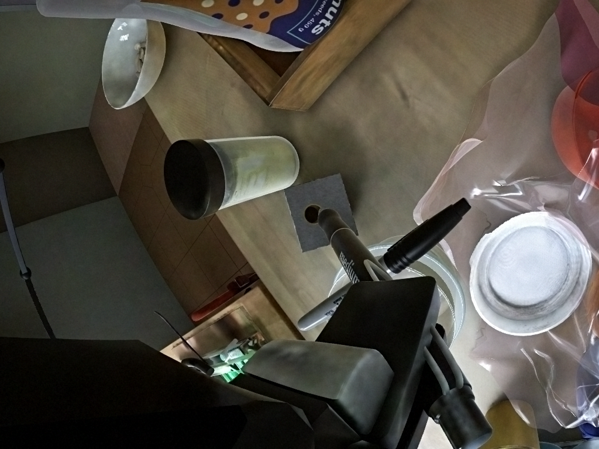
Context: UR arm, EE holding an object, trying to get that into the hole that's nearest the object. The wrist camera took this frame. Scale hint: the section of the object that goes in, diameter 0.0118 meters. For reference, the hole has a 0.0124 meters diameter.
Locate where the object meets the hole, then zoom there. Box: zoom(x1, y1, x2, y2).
zoom(270, 150, 370, 250)
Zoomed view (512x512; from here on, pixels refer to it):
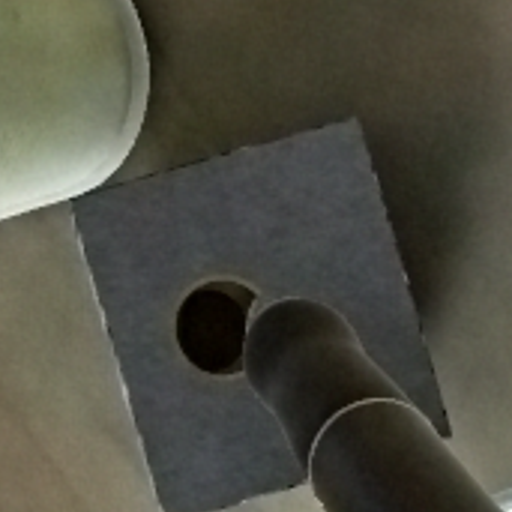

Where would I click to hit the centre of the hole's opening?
(222, 327)

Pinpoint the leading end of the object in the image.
(264, 305)

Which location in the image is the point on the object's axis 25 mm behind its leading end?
(308, 367)

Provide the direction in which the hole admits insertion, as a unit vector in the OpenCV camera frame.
[-0.04, -0.02, 1.00]

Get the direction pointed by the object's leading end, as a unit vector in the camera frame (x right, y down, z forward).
[-0.10, -0.29, 0.95]

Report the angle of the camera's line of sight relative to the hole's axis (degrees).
5

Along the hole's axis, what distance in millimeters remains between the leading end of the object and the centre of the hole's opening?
Can't tell exactly from nearly end-on: probably 13 to 34 mm. A side view would settle it.

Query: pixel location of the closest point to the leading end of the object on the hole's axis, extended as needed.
(242, 323)

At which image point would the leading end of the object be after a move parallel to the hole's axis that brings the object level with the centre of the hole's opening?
(241, 312)

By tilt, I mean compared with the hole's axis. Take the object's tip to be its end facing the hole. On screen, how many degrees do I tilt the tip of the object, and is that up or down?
16°, down

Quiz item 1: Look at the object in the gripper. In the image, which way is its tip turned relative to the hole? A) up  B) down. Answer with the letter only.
A

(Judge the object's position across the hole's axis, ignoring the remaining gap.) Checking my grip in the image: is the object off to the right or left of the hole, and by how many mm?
Right, 2.5 mm

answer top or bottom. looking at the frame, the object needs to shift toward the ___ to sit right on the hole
bottom

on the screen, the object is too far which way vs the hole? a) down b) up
b

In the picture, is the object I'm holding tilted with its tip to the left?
Yes

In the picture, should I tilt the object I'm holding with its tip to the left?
No

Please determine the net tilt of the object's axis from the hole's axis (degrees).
16
